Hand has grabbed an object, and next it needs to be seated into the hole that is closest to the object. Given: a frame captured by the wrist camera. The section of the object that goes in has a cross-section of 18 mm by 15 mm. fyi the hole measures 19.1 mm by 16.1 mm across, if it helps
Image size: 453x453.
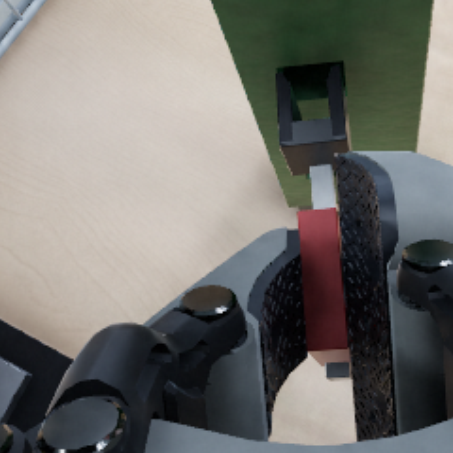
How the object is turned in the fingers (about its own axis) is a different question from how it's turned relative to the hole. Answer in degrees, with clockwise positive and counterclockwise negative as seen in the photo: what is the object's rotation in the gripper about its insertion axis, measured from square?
-5°
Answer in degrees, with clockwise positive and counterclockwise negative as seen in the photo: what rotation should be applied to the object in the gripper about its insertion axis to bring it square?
+5°
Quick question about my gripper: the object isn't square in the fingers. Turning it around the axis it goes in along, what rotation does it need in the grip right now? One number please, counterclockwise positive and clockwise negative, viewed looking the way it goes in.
-5°
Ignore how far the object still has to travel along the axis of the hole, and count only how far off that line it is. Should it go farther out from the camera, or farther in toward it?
Farther out from the camera, 3.7 mm.
